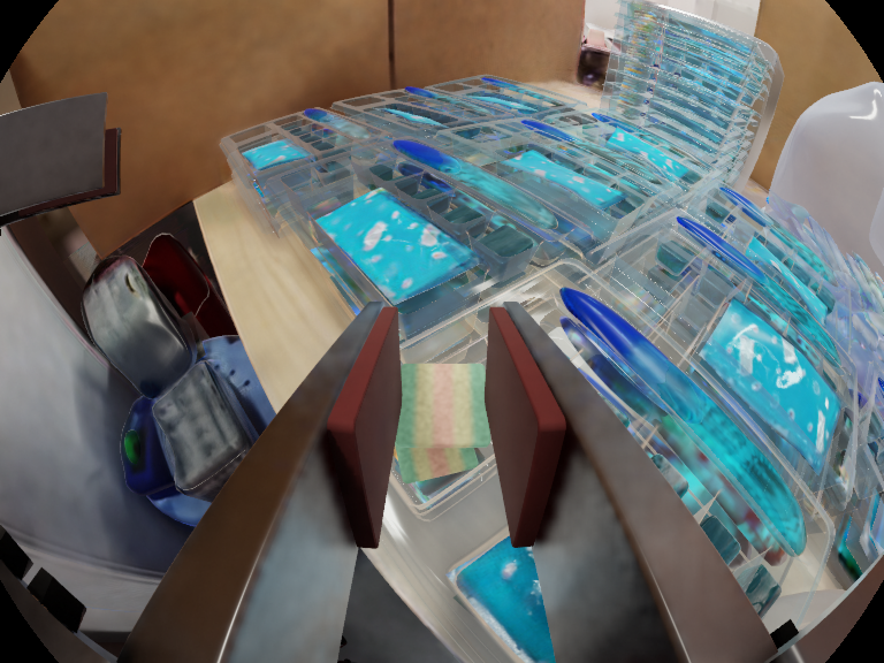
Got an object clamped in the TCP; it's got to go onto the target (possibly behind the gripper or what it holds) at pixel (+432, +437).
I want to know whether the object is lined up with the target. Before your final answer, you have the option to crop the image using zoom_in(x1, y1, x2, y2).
zoom_in(360, 320, 560, 520)
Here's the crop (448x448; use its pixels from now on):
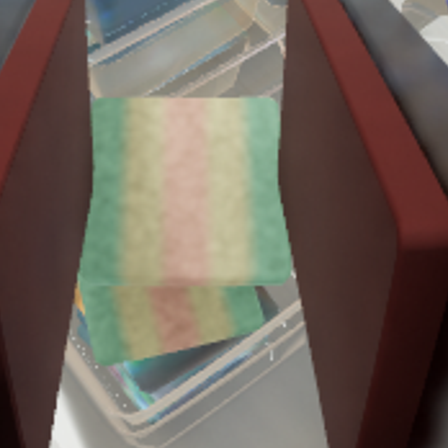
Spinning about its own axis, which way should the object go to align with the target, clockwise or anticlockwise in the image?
It should go anticlockwise.
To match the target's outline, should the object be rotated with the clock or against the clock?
against
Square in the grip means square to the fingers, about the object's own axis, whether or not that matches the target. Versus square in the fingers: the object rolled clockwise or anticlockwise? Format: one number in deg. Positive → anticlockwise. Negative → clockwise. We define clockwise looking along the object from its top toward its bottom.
0
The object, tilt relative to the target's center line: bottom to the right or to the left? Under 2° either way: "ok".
ok
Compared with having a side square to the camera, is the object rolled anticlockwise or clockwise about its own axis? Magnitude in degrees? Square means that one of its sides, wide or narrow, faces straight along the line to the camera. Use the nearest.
2° anticlockwise
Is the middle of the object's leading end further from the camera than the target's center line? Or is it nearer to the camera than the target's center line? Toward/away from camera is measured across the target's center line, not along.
Further
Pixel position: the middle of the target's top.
[160, 263]
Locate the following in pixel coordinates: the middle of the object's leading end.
[185, 193]
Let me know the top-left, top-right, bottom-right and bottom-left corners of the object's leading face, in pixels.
[93, 108], [275, 108], [289, 286], [82, 287]
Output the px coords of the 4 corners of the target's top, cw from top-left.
[61, 204], [219, 171], [268, 324], [94, 364]
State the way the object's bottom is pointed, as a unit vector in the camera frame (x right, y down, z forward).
[-0.01, 0.63, 0.77]
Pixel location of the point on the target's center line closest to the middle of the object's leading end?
[157, 207]
